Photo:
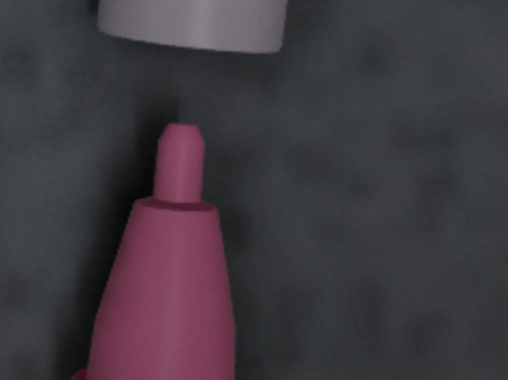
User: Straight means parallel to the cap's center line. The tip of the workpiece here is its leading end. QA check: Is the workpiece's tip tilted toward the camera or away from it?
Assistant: The tip is tilted 5° away from the camera.
